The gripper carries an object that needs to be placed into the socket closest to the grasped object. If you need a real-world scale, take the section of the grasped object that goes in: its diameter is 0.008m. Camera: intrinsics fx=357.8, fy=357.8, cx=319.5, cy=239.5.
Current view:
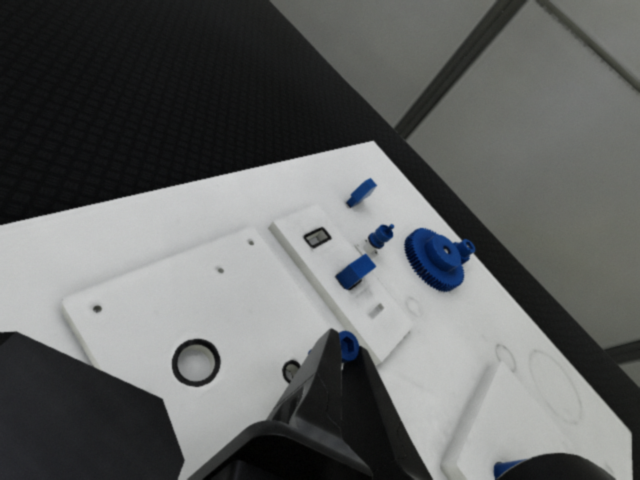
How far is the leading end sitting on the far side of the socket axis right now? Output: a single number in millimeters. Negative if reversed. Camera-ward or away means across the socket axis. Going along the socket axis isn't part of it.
+0.1
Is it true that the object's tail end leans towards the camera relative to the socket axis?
yes
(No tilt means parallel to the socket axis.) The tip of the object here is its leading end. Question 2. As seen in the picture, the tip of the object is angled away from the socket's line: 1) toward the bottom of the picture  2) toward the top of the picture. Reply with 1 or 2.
2
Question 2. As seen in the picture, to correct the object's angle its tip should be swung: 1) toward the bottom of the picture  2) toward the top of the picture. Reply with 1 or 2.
1
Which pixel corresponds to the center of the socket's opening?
(293, 372)
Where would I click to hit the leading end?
(314, 357)
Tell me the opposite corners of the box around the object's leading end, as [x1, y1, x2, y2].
[307, 348, 321, 365]
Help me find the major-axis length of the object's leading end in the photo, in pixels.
18
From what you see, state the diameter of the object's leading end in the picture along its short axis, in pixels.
14
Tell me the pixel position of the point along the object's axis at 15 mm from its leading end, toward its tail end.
(331, 351)
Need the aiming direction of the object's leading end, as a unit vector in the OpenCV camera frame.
[-0.52, 0.42, 0.74]
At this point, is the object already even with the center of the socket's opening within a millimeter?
no
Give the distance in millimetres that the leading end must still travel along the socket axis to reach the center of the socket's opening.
23.0 mm
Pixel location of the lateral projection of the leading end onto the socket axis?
(314, 357)
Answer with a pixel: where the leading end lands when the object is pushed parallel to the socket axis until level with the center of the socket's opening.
(292, 371)
